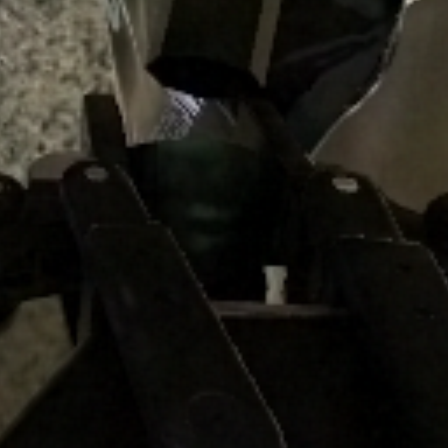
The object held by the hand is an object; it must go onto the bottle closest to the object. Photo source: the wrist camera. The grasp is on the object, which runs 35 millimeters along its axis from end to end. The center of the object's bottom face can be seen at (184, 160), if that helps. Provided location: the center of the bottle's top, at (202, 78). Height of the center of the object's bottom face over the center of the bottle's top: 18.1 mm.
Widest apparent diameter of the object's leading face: 147 px
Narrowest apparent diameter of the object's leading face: 40 px
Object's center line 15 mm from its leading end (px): (186, 230)
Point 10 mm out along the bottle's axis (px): (192, 120)
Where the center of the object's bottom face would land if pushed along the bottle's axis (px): (201, 83)
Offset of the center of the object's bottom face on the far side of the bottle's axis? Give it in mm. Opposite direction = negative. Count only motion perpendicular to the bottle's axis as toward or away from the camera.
3.4
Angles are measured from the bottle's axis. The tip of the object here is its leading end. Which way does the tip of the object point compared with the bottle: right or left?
Left
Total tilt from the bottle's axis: 13.3 deg
